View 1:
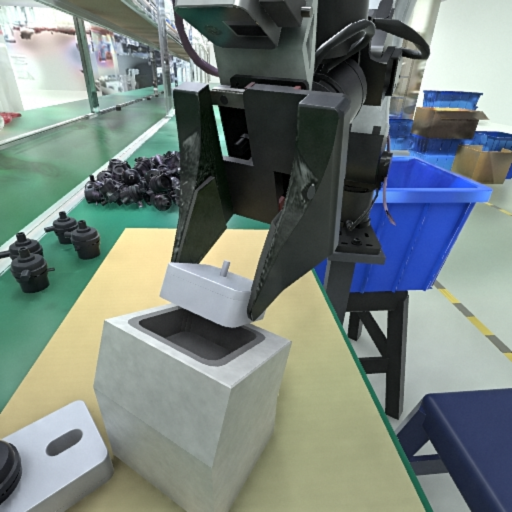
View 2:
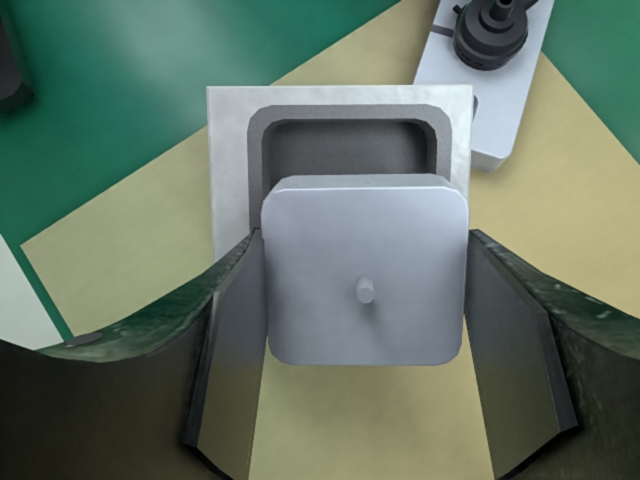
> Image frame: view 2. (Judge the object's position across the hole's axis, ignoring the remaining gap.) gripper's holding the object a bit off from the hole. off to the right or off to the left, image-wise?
to the right
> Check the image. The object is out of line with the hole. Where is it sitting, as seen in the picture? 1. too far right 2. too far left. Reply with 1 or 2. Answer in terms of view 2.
1
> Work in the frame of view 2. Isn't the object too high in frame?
No
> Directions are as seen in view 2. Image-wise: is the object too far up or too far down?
Too far down
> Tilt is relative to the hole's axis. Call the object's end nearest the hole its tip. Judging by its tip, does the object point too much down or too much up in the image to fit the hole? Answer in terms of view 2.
up
